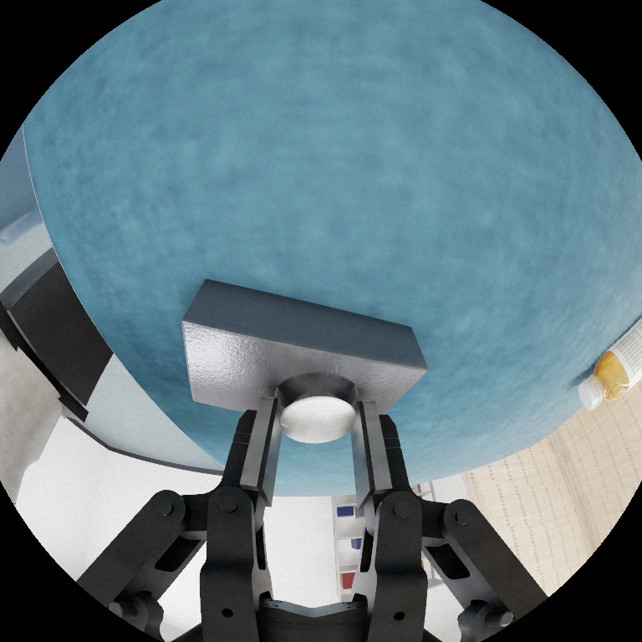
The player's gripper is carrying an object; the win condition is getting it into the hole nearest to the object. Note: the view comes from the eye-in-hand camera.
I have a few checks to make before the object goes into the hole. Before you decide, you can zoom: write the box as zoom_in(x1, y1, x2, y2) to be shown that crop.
zoom_in(230, 330, 390, 490)
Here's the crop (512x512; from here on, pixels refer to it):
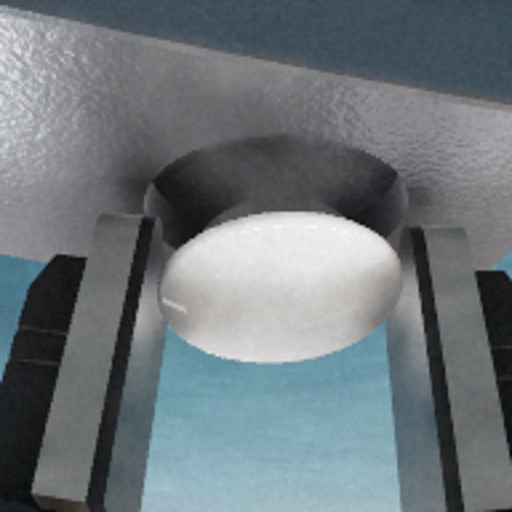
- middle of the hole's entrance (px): (276, 213)
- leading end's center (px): (276, 249)
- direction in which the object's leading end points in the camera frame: [-0.09, -0.51, 0.86]
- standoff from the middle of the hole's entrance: 4.8 mm
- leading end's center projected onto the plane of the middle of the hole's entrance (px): (275, 215)
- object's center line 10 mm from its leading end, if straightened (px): (278, 323)

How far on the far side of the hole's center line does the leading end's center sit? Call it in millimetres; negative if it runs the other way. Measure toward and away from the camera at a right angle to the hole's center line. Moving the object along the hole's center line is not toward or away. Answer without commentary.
0.6

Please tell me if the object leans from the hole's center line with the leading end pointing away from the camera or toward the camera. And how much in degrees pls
11° away

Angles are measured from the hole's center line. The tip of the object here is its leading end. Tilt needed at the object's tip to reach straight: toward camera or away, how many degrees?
Toward, 11°

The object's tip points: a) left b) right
a

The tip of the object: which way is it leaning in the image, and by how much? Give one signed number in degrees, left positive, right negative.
3°
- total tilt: 11°
